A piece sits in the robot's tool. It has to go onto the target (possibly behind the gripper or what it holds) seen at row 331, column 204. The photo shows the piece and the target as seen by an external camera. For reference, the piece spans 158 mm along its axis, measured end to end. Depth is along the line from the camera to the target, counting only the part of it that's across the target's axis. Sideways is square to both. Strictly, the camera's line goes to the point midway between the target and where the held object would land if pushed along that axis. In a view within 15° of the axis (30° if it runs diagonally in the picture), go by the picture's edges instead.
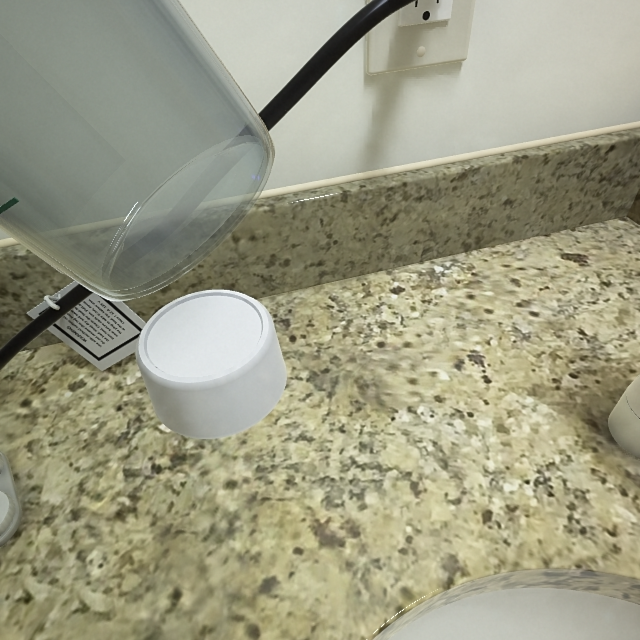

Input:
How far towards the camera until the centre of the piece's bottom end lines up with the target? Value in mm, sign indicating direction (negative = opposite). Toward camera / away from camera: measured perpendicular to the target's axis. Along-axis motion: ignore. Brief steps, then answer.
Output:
Bottom at (186, 214), target at (204, 331)
Gap along the axis ≈ 21.5 mm
Pushed straight on, it lands at (205, 283)
Its miss has a component of 45.4 px further from the camera
Scale that way ≈ 2.49 px/mm
Offset = 45.4 / 2.49 = 18.2 mm
So: 18.2
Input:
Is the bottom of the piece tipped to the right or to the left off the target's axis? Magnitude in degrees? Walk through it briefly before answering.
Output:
Bottom at (186, 214)
30 mm back along its center line: (82, 108)
If it were straight, that would be at (148, 82)
The difference has a component of 73.0 px to the left
At about 5.23 px/mm, that's 73.0 / 5.23 = 14.0 mm
Its top leans asin(14.0 / 30) = 28° that way, so its bottom points to the right
So: 28° right
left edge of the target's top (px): (135, 350)
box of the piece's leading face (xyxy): [103, 137, 278, 305]
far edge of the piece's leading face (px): (179, 176)
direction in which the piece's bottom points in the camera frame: [0.52, 0.58, 0.63]
